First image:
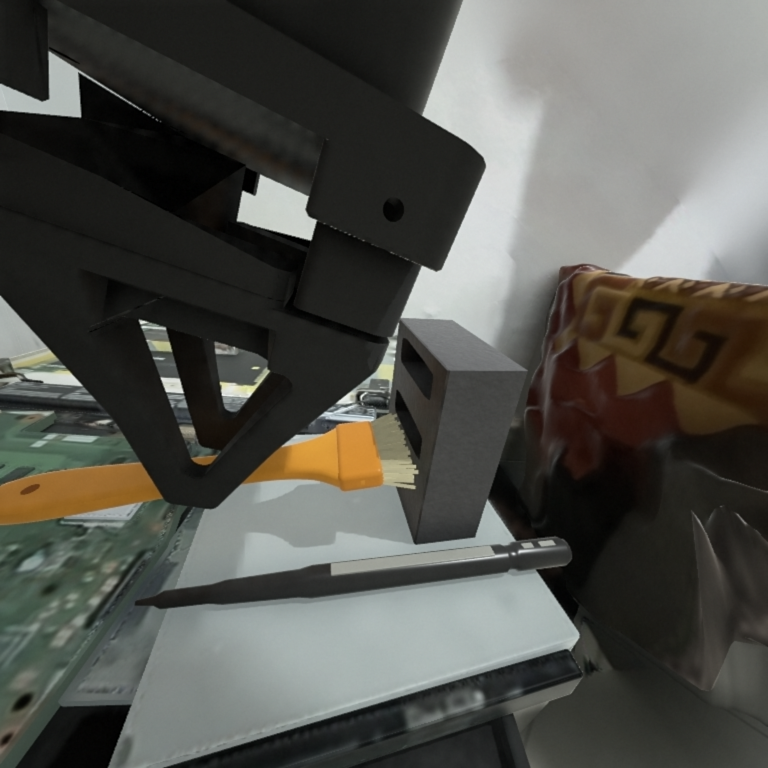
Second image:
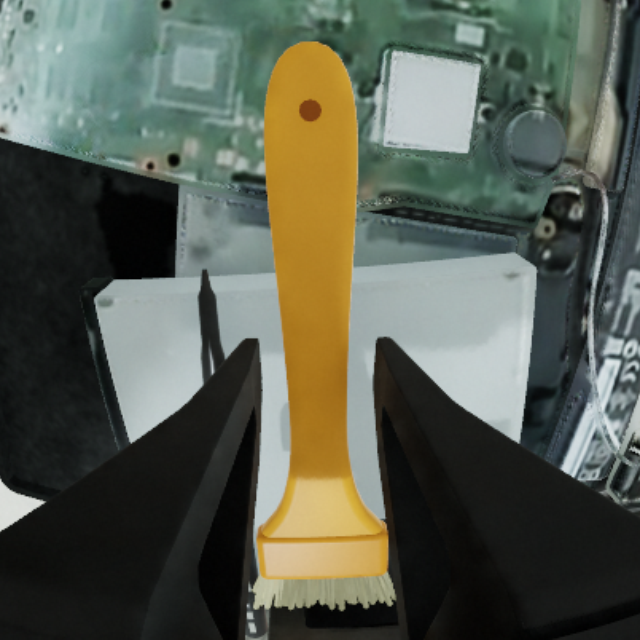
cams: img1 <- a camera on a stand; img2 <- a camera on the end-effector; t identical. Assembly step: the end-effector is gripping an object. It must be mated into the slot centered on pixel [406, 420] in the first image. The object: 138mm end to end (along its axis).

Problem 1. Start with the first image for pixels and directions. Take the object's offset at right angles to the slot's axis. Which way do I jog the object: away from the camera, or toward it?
away
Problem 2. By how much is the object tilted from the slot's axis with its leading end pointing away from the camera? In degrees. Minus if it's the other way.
-6
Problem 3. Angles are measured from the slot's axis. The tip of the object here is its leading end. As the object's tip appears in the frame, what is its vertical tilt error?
Tip tilted up
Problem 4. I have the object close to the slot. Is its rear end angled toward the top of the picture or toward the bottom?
Bottom
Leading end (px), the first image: [406, 445]
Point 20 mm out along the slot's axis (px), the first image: [358, 422]
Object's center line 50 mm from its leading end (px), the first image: [269, 463]
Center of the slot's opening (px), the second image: [380, 610]
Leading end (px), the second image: [325, 601]
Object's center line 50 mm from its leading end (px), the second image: [319, 446]
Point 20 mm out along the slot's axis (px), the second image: [380, 564]
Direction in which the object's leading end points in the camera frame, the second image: [0.02, 1.00, 0.00]
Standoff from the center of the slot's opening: 3.5 mm
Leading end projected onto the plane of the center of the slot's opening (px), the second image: [325, 609]
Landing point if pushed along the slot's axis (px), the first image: [415, 445]
